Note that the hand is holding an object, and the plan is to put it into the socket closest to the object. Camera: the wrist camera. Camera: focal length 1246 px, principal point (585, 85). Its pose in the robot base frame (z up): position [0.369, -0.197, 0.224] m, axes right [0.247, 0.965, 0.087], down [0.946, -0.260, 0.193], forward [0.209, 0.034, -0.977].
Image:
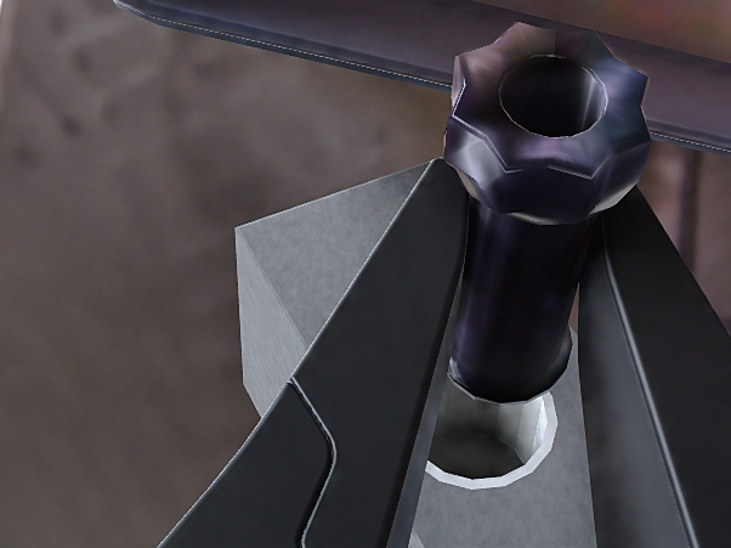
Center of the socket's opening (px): (477, 416)
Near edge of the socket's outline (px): (466, 478)
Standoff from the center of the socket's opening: 18.4 mm
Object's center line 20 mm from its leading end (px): (521, 252)
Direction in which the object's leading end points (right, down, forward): [-0.15, 0.66, 0.74]
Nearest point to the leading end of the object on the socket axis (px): (490, 328)

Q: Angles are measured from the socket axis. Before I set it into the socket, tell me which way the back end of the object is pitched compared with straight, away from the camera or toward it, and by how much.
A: Toward the camera by 7.2°
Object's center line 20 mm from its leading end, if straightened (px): (522, 234)

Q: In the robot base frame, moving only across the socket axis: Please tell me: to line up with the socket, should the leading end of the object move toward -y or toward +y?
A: -y

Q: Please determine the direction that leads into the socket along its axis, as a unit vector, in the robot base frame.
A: [0.81, -0.31, -0.50]
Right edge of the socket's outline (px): (547, 426)
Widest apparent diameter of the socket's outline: 142 px
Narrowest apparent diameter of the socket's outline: 120 px

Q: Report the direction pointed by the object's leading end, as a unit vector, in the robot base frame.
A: [0.74, -0.29, -0.61]
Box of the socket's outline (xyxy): [406, 357, 547, 479]

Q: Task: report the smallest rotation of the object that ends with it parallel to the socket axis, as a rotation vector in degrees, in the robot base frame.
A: [-3, -7, 0]
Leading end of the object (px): (503, 346)

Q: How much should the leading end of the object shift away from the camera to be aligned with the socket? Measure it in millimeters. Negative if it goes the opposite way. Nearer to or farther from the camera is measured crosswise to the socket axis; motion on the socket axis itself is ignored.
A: 2.4
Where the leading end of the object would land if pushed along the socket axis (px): (488, 434)
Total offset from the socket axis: 3.1 mm
